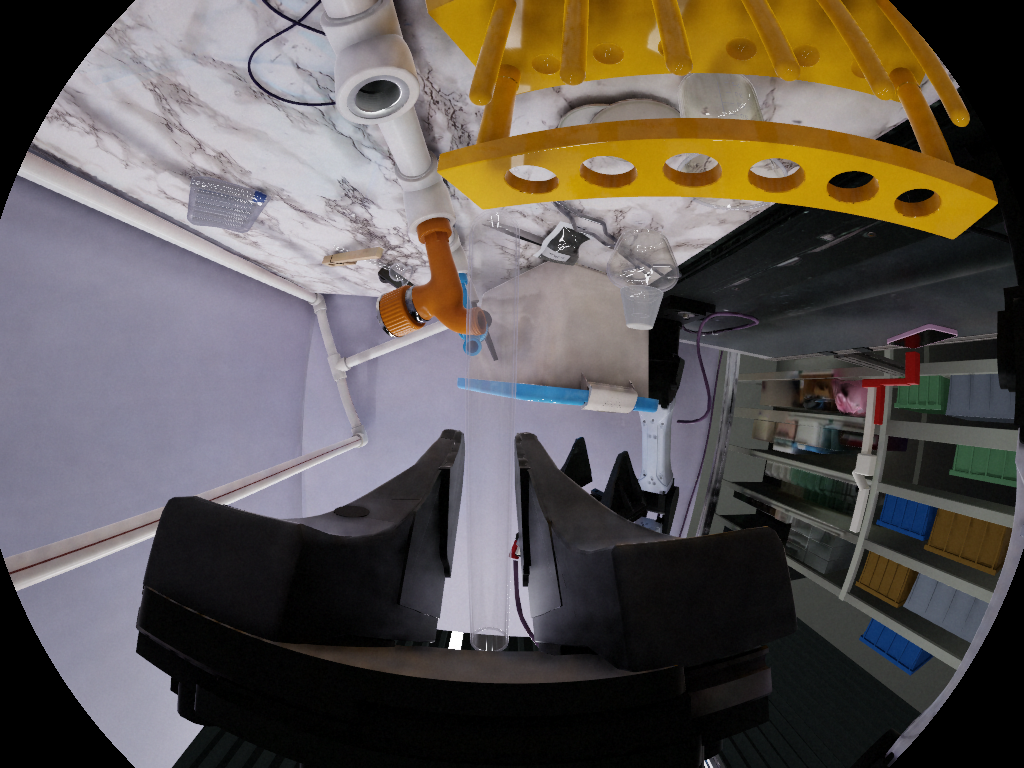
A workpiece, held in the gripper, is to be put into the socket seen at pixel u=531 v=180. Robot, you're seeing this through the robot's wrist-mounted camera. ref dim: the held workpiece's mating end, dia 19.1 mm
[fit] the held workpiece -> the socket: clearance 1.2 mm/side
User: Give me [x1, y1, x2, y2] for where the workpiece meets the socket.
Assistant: [360, 150, 610, 400]
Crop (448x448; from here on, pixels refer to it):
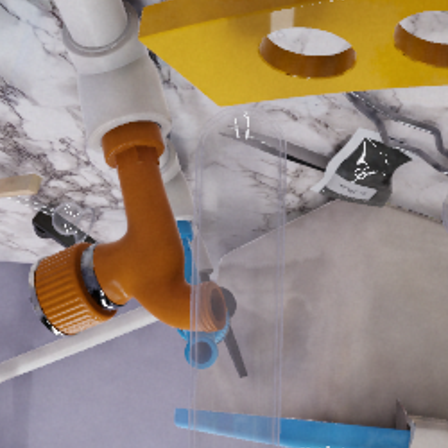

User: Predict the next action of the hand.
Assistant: Swing the workpiece's rear end 6° to the left and 7° toward the viewer, pivoting on its leading end. Move the workpiece 13 mm to the right. Then guide it straight in.

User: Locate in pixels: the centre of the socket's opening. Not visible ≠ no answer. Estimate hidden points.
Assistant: [307, 54]

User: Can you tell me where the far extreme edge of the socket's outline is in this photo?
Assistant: [302, 77]

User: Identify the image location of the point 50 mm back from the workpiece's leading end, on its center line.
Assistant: [236, 333]

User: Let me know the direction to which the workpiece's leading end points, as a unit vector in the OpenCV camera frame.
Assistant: [0.03, -0.99, -0.12]

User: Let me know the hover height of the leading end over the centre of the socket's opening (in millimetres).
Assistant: 17 mm

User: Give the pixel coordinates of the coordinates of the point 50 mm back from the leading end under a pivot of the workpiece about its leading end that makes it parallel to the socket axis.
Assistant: [212, 329]

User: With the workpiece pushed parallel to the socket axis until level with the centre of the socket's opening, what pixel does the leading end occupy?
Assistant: [252, 47]
